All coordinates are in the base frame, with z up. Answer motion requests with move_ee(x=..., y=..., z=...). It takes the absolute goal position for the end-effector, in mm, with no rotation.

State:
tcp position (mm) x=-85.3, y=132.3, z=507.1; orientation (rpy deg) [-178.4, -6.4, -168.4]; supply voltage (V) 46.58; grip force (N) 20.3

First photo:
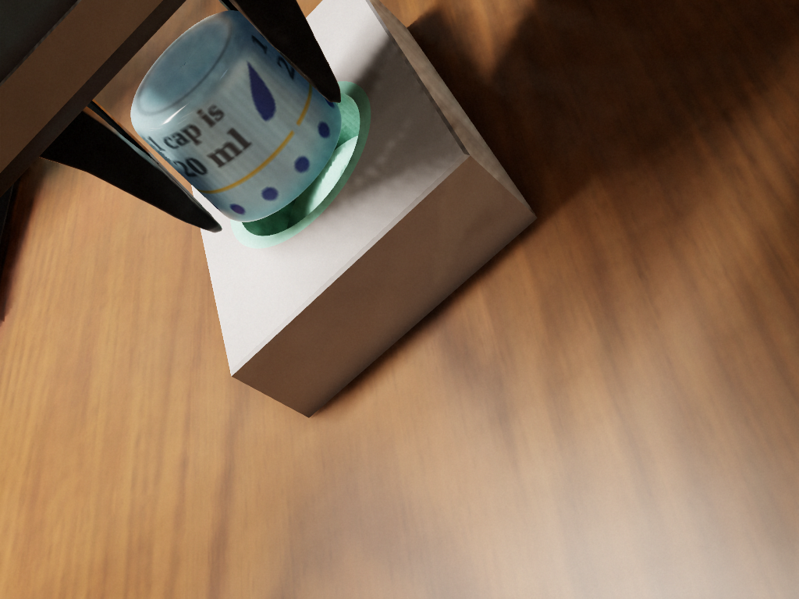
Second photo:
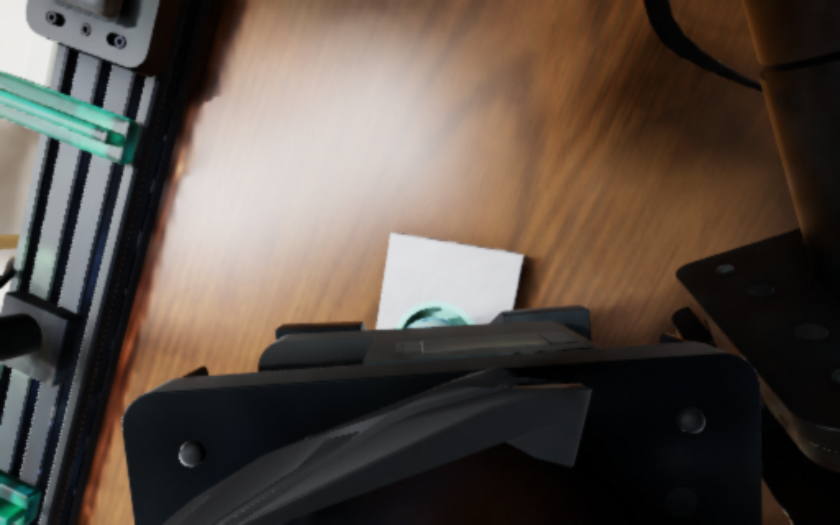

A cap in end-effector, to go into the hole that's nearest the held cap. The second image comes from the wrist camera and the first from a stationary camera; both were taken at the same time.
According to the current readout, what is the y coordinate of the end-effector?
132.3
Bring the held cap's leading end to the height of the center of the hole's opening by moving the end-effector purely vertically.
move_ee(x=-85.3, y=132.3, z=503.0)
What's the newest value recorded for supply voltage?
46.58 V
